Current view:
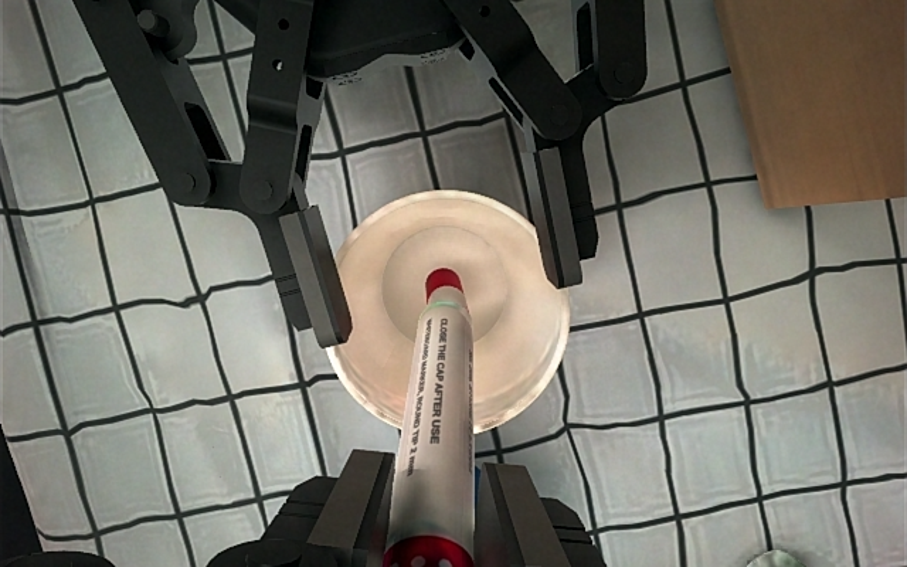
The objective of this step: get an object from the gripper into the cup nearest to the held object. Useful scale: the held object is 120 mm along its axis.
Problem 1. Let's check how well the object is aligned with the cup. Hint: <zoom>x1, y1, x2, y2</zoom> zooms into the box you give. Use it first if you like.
<zoom>260, 80, 670, 490</zoom>
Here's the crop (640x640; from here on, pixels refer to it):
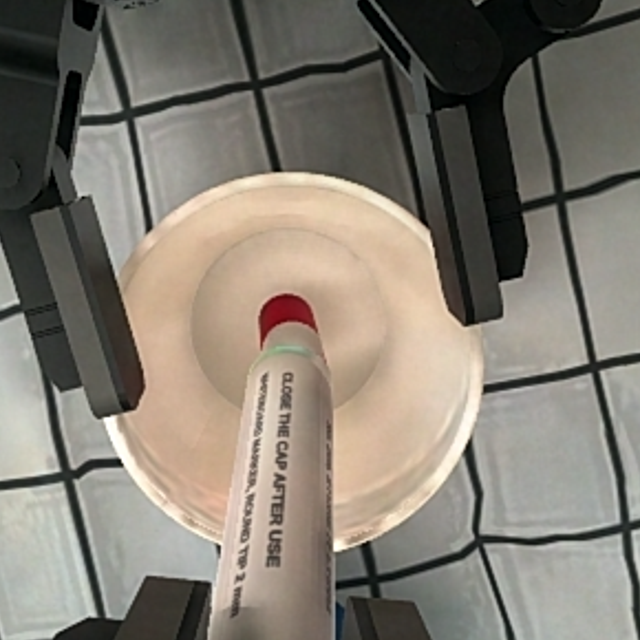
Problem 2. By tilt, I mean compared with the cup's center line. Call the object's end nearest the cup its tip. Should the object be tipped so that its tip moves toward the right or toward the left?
Its tip should move toward the left.
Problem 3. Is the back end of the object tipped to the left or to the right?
left
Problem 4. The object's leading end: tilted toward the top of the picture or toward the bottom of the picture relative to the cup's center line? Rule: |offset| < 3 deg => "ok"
Up
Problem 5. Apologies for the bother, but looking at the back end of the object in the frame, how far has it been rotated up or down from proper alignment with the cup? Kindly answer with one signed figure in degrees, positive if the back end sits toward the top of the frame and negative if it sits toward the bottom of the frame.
-20°
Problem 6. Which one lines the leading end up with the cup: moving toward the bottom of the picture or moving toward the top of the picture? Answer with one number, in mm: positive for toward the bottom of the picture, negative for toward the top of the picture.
5
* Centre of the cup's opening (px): [290, 369]
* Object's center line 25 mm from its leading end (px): [287, 415]
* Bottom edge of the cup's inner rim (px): [291, 547]
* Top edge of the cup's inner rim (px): [290, 186]
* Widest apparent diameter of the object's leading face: 60 px
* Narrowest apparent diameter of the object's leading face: 53 px
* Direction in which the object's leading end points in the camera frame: [0.03, -0.43, 0.90]
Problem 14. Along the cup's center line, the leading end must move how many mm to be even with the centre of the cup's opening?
Can't tell exactly from nearly end-on: roughly 0 to 10 mm. A side view would help.
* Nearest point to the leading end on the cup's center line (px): [290, 371]
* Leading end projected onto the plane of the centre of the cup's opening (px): [292, 345]
